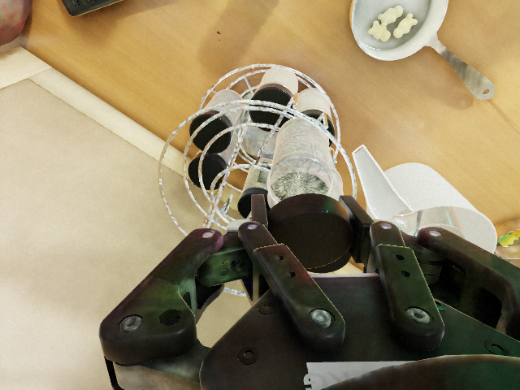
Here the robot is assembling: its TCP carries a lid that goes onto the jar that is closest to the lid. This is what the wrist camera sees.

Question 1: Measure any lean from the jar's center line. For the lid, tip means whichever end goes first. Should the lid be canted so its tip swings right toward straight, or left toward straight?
Right
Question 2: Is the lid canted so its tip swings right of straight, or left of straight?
Left
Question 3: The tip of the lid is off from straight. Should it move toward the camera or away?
away
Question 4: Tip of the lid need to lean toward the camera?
No
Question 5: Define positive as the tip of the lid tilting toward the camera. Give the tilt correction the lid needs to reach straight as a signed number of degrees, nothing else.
-7
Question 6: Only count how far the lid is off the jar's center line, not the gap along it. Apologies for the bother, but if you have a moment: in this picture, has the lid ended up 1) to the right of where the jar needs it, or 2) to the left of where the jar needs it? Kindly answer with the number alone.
1
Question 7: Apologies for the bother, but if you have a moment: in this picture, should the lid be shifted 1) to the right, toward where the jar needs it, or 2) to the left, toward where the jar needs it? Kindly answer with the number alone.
2
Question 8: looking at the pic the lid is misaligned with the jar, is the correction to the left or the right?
to the left
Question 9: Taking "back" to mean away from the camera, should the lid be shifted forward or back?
back
